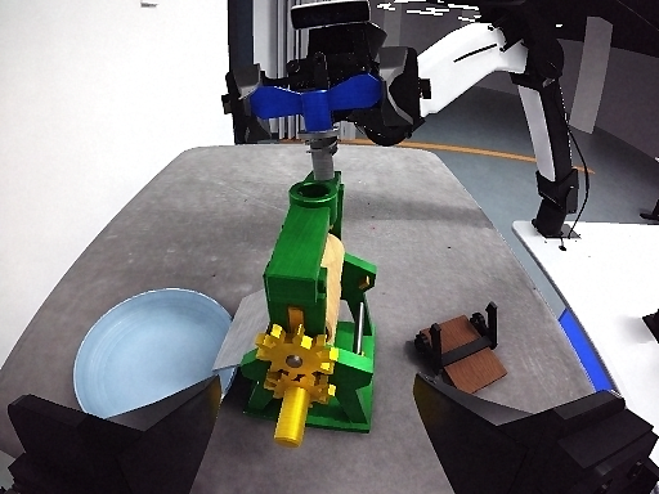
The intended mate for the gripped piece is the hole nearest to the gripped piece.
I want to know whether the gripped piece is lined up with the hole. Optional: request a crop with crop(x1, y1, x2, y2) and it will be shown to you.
crop(240, 110, 370, 240)
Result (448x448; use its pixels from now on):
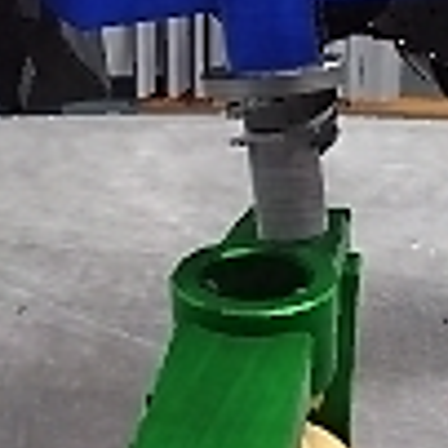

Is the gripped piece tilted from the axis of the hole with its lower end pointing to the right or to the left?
Right

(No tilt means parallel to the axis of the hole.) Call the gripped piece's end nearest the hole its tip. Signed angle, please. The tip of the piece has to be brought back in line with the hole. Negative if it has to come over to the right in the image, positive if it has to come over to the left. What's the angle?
8°

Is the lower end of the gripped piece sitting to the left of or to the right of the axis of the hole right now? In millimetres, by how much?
6.8 mm right

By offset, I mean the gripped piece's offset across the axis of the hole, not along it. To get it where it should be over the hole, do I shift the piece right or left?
left

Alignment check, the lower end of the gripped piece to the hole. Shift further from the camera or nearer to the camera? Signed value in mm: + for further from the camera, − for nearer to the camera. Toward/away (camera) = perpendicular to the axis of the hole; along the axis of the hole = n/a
3.1

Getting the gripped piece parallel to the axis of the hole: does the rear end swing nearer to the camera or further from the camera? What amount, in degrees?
8° nearer

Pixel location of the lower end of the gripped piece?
(294, 239)

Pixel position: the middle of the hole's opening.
(255, 273)

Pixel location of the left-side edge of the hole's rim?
(197, 273)

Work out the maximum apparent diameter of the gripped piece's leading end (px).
70

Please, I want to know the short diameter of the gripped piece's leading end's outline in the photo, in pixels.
20

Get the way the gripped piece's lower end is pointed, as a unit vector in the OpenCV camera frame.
[0.11, 0.87, 0.48]

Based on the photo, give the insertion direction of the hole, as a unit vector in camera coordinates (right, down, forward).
[-0.03, 0.81, 0.59]

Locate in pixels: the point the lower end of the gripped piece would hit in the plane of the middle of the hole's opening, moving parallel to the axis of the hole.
(293, 281)

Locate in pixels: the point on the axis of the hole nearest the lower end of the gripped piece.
(255, 231)

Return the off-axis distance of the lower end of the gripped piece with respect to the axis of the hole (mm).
7.5
